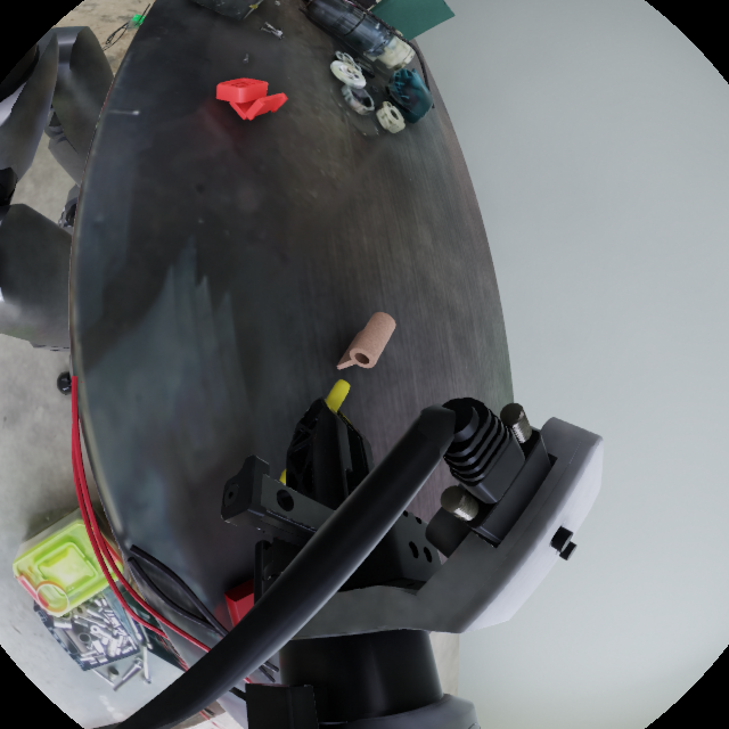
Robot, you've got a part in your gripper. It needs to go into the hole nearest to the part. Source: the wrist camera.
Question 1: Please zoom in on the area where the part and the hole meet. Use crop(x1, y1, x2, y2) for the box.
crop(290, 310, 410, 430)
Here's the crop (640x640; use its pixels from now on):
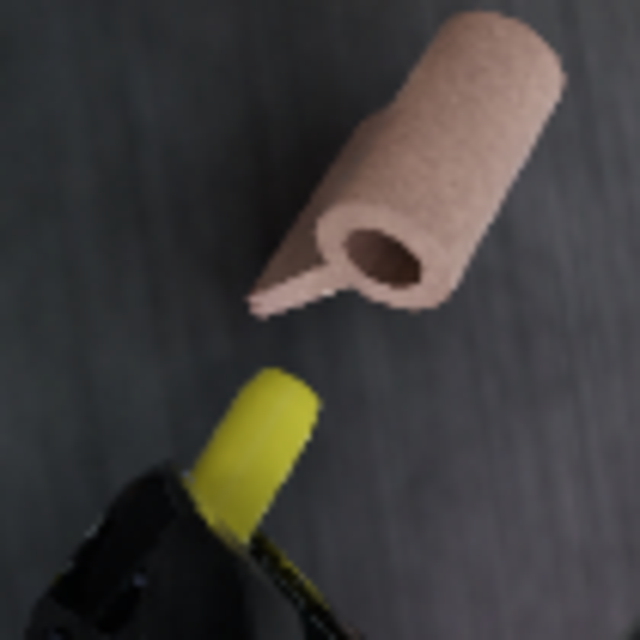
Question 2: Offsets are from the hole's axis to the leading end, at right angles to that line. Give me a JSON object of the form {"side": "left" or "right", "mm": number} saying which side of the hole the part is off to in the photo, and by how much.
{"side": "left", "mm": 1}
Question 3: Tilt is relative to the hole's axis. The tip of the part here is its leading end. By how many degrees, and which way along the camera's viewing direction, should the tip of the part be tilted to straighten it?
11° away from the camera
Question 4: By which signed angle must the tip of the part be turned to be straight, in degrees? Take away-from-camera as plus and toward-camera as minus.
+11°
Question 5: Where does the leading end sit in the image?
(290, 387)
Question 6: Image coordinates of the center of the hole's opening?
(382, 258)
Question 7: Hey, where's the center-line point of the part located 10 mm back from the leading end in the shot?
(241, 469)
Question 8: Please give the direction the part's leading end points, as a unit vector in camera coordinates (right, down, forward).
[0.47, -0.80, 0.38]
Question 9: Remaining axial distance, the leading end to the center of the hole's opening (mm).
21 mm
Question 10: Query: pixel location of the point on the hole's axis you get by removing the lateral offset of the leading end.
(295, 405)
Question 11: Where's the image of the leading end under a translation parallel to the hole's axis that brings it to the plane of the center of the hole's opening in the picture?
(379, 241)
